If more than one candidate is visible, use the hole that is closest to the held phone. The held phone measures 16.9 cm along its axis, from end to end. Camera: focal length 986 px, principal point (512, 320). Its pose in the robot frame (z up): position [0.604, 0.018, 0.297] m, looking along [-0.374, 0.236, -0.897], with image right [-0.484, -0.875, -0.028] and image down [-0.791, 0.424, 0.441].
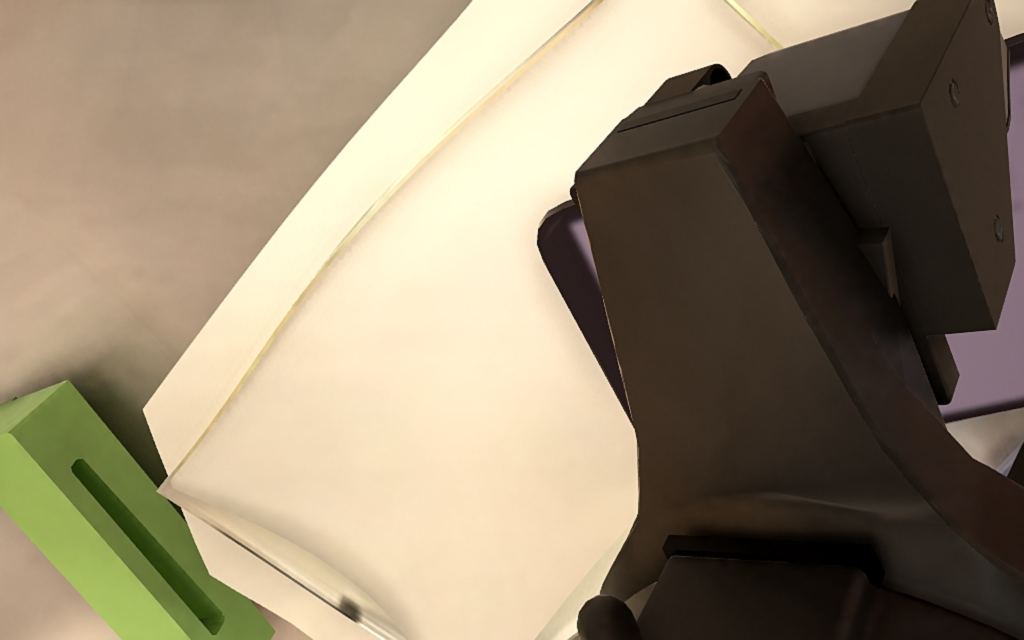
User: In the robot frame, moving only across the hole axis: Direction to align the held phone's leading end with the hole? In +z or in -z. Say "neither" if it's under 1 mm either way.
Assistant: +z
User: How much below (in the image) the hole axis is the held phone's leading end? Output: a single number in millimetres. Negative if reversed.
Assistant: -22.4
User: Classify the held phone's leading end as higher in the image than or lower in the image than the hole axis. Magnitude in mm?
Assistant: higher, 22.4 mm
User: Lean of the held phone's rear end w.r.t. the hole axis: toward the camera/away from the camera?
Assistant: away
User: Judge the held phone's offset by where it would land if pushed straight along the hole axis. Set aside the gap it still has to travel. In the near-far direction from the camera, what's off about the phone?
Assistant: It's too near the camera.
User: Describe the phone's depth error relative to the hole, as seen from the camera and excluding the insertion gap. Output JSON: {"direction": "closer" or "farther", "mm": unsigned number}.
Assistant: {"direction": "closer", "mm": 3.8}
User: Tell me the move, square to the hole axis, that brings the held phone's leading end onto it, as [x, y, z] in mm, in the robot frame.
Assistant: [-20.8, 3.0, 8.5]
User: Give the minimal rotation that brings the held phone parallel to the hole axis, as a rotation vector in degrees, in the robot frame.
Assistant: [-3, 0, 1]
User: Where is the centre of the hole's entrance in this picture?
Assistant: (152, 547)
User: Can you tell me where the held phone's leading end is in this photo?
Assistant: (598, 354)
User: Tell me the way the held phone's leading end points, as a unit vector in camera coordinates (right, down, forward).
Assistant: [-0.84, 0.26, 0.47]
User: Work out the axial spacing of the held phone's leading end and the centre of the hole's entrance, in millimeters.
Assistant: 175.7 mm
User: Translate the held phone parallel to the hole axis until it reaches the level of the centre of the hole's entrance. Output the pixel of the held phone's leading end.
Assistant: (128, 480)
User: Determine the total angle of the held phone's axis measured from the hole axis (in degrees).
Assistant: 3.5°
